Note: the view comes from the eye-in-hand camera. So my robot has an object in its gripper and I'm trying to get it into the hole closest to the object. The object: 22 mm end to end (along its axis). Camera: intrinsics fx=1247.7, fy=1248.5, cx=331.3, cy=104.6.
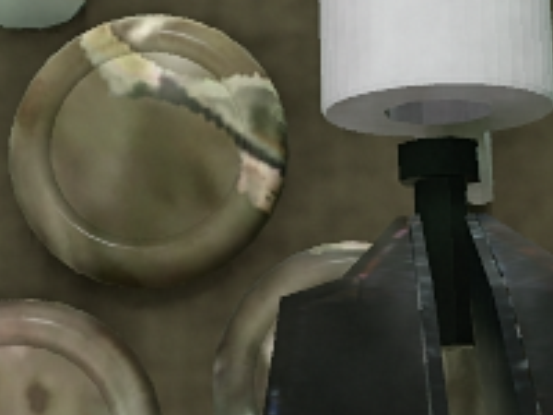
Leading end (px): [438, 145]
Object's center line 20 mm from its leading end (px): [448, 332]
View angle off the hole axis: 77 degrees
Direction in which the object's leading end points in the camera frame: [-0.03, -0.97, 0.23]
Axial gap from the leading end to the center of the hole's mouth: 3.0 mm
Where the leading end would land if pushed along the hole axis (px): [437, 117]
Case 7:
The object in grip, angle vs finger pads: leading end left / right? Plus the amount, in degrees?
0 degrees
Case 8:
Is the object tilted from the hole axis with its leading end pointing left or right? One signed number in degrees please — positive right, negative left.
-1
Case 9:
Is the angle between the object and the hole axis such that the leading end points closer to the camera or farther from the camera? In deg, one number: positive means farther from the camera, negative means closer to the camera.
0
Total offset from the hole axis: 2.6 mm
